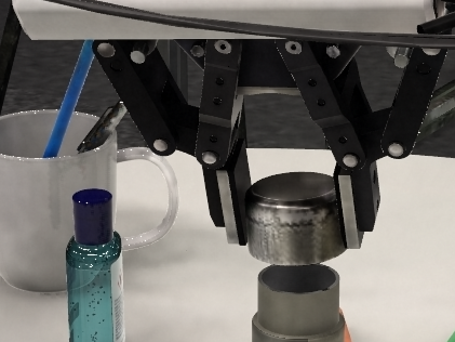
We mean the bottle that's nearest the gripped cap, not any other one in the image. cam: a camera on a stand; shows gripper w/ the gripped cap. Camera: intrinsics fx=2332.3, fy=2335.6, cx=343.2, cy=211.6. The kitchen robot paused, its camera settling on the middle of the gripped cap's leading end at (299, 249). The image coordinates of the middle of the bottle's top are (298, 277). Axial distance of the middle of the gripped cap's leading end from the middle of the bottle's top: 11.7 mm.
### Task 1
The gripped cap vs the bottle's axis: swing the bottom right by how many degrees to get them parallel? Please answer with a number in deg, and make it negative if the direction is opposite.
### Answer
-4
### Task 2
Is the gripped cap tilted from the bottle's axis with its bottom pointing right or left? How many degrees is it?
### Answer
4 deg right
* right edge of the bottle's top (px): (340, 277)
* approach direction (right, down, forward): [-0.01, 0.92, 0.38]
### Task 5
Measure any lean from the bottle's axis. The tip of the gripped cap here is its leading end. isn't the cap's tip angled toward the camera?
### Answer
yes
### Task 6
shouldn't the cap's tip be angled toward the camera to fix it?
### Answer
no
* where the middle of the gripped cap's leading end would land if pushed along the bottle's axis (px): (298, 277)
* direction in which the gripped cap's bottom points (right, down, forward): [0.05, 0.93, 0.36]
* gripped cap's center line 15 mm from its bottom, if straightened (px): (299, 213)
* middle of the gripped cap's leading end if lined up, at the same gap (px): (298, 249)
